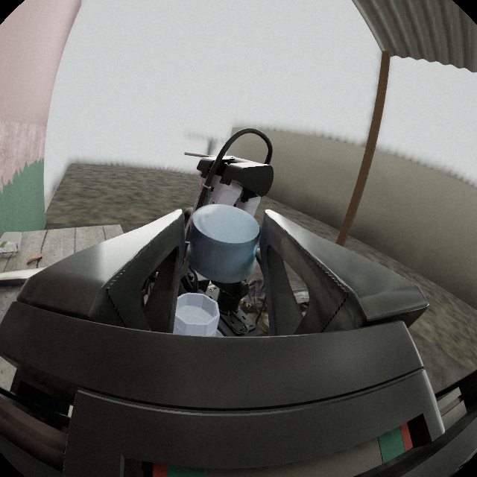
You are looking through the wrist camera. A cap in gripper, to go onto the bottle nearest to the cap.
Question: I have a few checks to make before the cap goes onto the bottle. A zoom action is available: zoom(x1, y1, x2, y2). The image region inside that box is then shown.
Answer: zoom(140, 200, 310, 370)
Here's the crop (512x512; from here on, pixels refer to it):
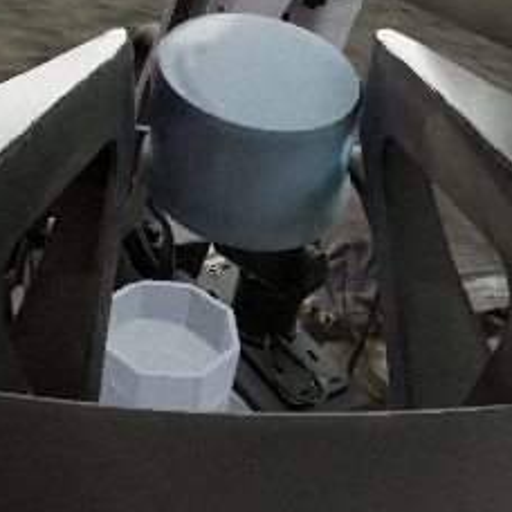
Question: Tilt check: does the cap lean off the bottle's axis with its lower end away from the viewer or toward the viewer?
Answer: Away
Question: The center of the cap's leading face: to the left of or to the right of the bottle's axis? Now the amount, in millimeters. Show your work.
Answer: Lower end at [245, 171], bottle at [169, 324]
Gap along the axis ≈ 35.2 mm
Pushed straight on, it lands at [212, 333]
Its miss has a component of 44.0 px to the right
Scale that way ≈ 5.33 px/mm
Offset = 44.0 / 5.33 = 8.3 mm
=> 8.3 mm right
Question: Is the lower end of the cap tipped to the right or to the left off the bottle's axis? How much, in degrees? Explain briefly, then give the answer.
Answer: Lower end at [245, 171]
20 mm back along its center line: [267, 70]
If it were straight, that would be at [270, 54]
The difference has a component of 1.2 px to the left
At about 6.84 px/mm, that's 1.2 / 6.84 = 0.2 mm
Its tail end leans asin(0.2 / 20) = 1° that way, so its lower end points to the right
=> 1° right
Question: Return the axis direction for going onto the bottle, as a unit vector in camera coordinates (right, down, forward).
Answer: [-0.21, 0.90, 0.37]
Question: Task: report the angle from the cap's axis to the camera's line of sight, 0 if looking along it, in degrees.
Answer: 47
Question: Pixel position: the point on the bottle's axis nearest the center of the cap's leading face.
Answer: [195, 161]
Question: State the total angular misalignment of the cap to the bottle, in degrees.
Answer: 16
